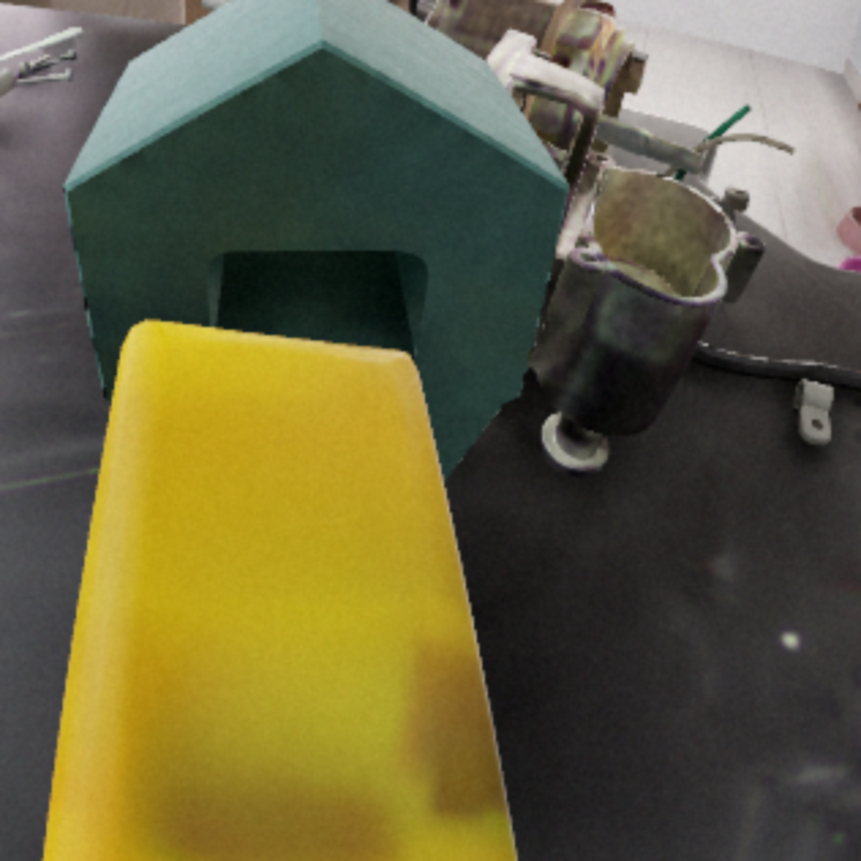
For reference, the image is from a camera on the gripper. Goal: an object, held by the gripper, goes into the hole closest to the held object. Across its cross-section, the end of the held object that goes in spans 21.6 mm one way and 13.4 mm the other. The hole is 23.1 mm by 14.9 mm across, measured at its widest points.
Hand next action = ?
Roll the object 12° anticlockwise, as seen from its tail end. Shift the object 4.7 mm to the right and 10.4 mm away from the viewer. Then slide it straight in.

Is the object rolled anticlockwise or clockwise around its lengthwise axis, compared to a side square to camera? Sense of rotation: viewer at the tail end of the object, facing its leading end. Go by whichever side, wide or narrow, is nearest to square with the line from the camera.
Clockwise
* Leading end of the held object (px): (264, 387)
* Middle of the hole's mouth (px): (317, 308)
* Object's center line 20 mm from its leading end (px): (256, 628)
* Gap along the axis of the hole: 22.6 mm
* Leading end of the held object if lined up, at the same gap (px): (324, 475)
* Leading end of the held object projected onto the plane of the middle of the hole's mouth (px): (270, 225)
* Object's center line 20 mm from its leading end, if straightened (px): (256, 630)
